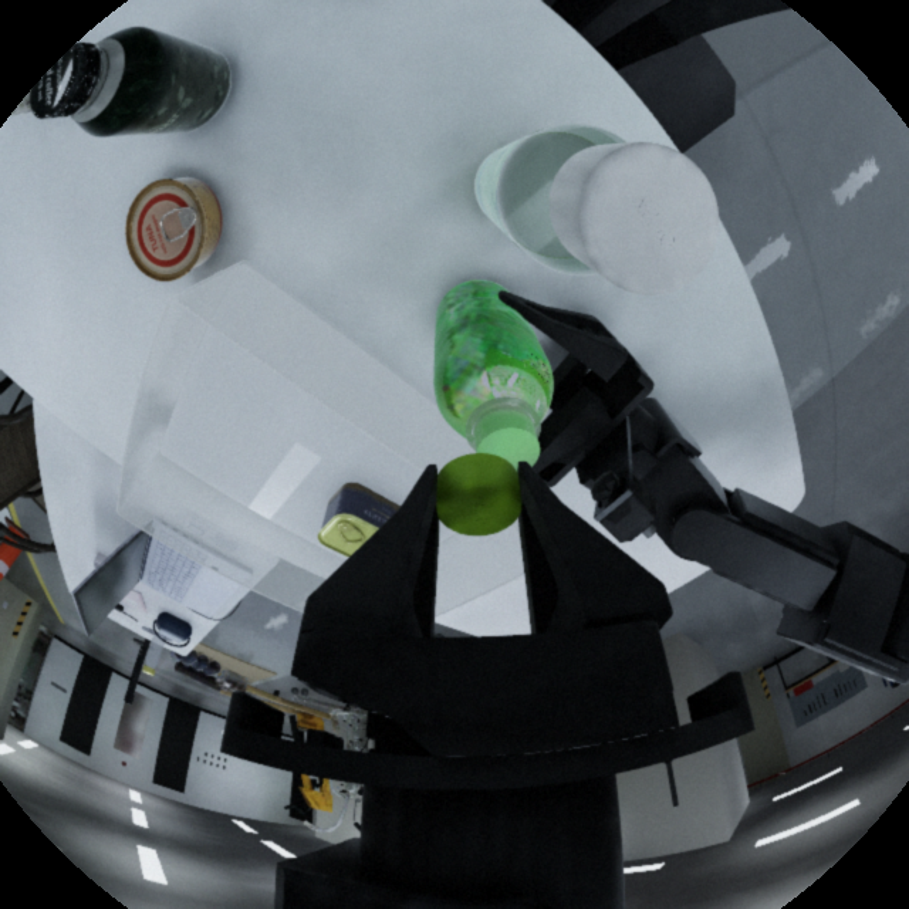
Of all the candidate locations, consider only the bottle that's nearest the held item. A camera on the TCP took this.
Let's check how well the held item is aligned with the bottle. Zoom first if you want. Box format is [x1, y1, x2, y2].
[330, 360, 560, 590]
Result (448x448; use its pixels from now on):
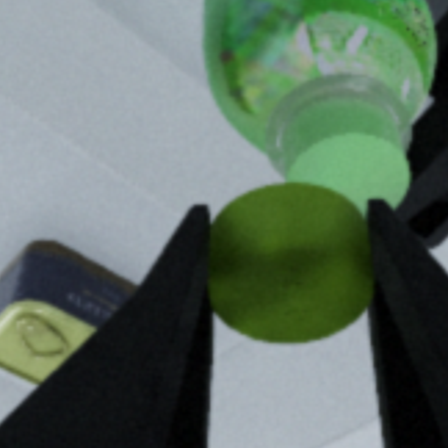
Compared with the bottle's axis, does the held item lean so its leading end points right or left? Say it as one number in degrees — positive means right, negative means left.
1
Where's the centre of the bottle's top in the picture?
[348, 184]
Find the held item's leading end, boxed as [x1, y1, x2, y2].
[208, 182, 368, 293]
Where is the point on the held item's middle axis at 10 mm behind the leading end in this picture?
[291, 282]
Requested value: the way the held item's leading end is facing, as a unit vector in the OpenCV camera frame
[-0.01, -0.67, 0.74]
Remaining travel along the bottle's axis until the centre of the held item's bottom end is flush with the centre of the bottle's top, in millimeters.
15.4 mm
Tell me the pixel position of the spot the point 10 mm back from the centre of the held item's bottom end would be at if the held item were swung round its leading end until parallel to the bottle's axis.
[292, 282]
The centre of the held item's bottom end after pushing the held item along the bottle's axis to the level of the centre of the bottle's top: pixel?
[283, 188]
